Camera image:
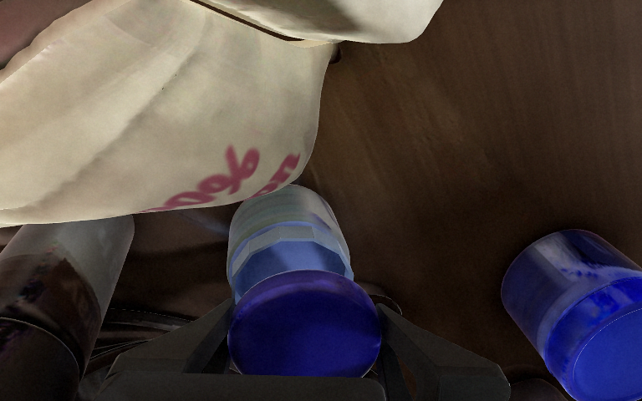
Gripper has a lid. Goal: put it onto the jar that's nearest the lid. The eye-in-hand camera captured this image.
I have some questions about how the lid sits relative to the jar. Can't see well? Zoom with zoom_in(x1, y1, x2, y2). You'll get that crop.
zoom_in(170, 131, 440, 401)
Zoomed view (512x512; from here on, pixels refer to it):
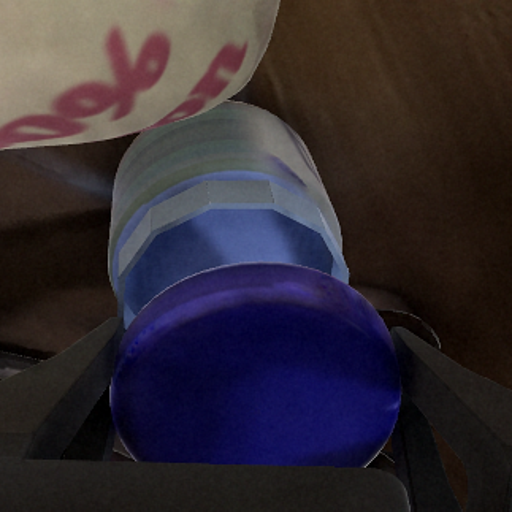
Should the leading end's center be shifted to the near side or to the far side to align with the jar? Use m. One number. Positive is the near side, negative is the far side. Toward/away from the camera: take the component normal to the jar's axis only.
0.0060
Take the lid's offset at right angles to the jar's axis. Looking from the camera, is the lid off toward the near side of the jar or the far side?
Far side
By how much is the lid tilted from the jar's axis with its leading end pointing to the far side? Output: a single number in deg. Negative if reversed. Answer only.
2.0
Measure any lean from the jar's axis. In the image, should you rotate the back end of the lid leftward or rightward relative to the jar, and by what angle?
Rightward, 6.4°
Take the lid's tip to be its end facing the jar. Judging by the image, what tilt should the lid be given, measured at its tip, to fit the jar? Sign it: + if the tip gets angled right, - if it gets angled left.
-6.4°
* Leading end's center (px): [258, 367]
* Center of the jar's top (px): [234, 300]
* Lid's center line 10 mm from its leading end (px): [259, 400]
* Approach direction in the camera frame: [-0.15, -0.46, 0.88]
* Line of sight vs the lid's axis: 41.2°
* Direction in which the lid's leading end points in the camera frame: [-0.04, -0.44, 0.89]
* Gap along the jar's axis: 0.0164 m
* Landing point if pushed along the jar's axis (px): [249, 318]
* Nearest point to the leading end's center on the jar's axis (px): [242, 348]
